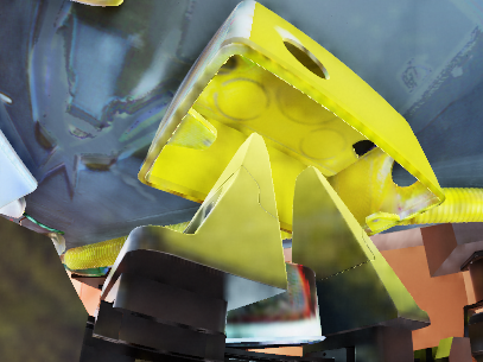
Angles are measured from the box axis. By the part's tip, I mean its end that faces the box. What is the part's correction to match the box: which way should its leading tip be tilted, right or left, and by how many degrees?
Right, 3 degrees
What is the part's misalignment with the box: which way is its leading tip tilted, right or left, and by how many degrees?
Left, 3 degrees
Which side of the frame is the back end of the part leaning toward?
Right
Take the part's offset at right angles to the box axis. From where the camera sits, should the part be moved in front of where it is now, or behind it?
in front
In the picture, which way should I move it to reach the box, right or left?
right
